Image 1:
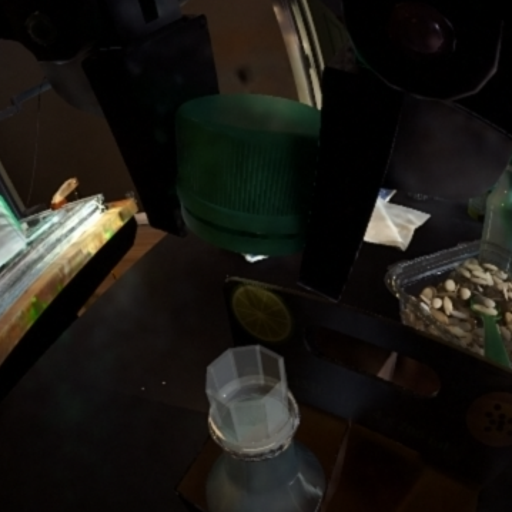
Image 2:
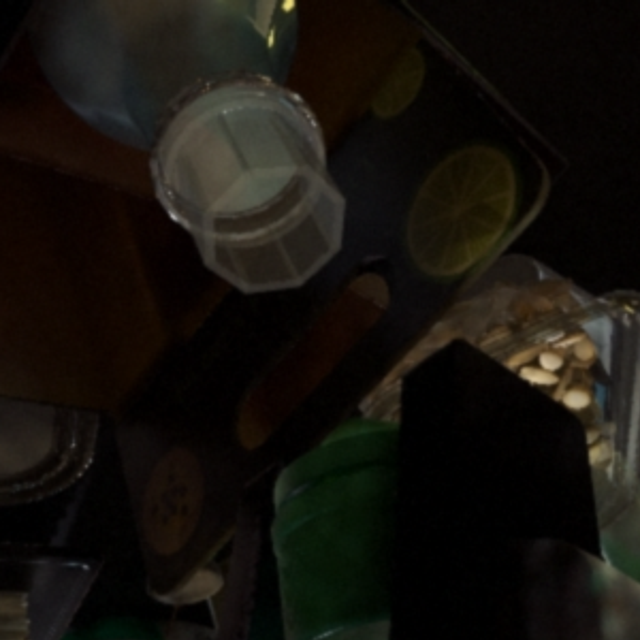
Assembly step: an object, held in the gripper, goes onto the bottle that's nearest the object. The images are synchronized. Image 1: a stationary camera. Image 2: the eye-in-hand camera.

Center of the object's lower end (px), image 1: (253, 213)
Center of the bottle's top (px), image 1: (245, 374)
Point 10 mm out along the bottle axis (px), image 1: (239, 343)
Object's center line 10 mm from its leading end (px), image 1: (258, 161)
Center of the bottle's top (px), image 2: (275, 232)
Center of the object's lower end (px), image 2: (382, 479)
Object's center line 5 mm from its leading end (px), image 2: (388, 519)
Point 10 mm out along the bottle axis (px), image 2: (297, 276)
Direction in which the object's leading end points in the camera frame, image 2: [-0.15, -0.87, 0.47]
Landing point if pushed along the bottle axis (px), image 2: (283, 278)
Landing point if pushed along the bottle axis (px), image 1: (276, 365)
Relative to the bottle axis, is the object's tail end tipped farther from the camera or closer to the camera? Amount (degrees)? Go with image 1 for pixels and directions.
12 deg closer
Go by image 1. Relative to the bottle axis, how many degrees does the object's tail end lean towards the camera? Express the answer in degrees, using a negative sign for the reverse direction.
12
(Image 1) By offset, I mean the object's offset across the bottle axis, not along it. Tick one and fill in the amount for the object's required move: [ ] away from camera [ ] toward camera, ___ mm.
Toward camera, 1 mm
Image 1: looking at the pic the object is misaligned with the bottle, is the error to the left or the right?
to the right
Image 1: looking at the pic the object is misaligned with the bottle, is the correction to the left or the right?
to the left
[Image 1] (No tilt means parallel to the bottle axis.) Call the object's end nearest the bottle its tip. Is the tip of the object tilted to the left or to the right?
The tip is tilted to the left.
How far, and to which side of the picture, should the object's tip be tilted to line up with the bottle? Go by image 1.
13° to the right
